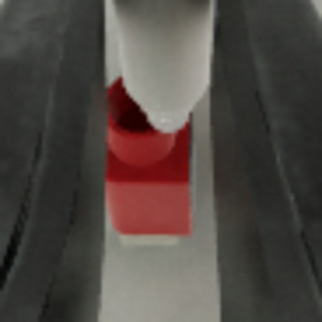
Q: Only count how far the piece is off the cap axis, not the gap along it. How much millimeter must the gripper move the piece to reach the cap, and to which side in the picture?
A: 3.5 mm to the left

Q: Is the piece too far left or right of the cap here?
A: right

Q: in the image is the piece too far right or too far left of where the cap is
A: too far right

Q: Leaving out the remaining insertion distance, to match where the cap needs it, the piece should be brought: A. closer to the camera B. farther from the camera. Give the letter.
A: B

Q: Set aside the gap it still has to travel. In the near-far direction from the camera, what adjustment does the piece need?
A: Move it farther from the camera.

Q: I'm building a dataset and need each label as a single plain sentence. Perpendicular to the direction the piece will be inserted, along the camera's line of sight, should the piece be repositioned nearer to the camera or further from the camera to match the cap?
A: It should be repositioned further from the camera.
